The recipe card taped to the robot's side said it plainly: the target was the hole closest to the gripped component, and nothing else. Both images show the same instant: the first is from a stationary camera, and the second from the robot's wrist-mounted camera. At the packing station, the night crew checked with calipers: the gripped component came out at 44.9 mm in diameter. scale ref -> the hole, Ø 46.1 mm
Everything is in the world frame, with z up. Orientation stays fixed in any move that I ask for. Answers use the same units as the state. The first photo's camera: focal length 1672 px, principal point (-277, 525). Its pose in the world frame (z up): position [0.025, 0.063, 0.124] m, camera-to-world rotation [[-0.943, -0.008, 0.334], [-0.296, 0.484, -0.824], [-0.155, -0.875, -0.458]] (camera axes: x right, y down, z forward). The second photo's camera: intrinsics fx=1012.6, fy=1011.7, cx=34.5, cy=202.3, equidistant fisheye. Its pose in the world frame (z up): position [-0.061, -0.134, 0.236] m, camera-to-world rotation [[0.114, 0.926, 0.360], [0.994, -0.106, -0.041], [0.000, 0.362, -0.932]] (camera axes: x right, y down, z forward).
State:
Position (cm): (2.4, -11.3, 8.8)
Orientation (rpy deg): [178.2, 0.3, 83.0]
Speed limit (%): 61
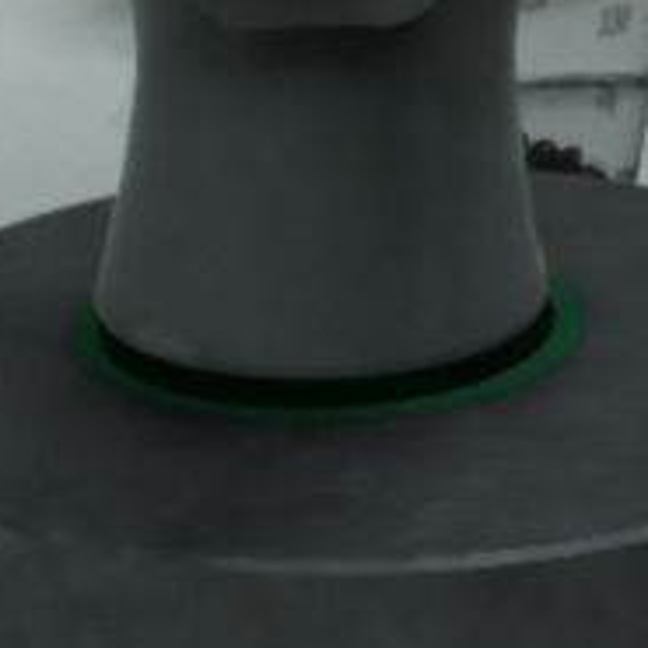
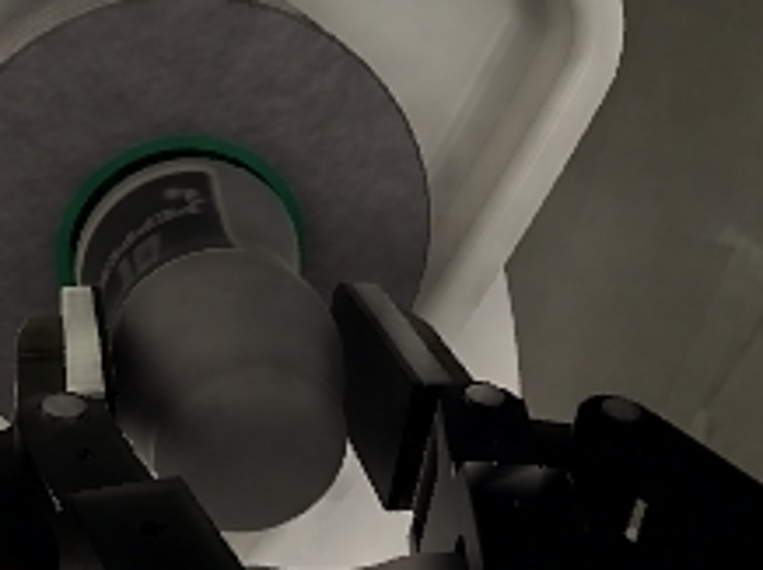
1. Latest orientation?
[178.2, 0.3, 83.0]
